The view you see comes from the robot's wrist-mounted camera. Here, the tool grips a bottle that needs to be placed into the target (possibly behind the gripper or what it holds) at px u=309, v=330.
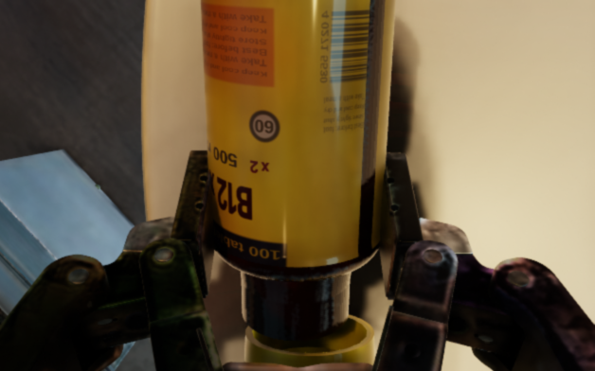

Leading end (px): (295, 310)
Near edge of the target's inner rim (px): (310, 353)
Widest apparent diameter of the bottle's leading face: 106 px
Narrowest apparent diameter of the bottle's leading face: 57 px
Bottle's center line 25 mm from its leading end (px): (295, 236)
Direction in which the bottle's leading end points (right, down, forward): [-0.01, 0.93, 0.36]
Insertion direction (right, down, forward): [0.01, 0.99, 0.13]
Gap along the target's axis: 6.8 mm
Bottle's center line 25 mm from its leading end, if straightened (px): (294, 230)
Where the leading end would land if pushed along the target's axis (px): (295, 331)
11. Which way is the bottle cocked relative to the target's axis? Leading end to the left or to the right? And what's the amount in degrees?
Left, 1 degree
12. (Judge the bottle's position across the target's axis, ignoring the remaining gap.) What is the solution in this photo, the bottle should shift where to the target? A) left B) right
B
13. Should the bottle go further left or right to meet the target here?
right
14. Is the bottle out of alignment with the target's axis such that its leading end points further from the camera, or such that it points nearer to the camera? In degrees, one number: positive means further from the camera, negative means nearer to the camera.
13
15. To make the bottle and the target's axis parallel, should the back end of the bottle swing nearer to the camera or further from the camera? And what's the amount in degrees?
Further, 13 degrees
